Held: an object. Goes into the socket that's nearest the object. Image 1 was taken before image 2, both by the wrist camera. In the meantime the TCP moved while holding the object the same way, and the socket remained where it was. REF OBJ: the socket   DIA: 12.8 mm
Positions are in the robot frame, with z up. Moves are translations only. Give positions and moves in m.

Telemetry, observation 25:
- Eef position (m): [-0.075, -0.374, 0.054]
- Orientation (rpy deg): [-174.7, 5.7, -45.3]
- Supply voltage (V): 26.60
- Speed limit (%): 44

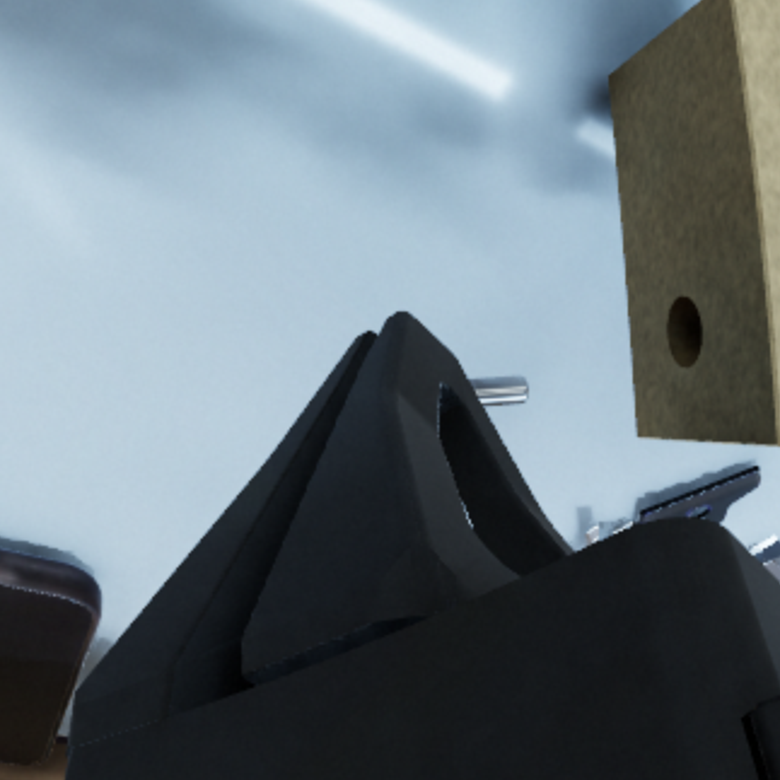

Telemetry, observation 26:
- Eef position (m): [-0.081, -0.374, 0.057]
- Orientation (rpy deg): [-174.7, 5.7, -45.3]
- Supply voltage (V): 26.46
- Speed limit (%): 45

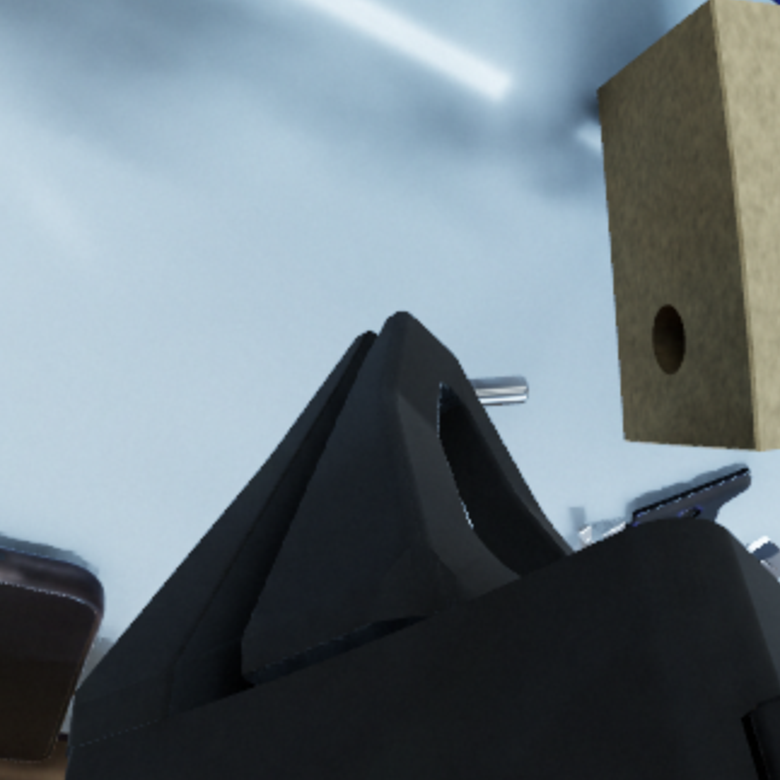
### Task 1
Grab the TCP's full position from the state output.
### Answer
[-0.081, -0.374, 0.057]
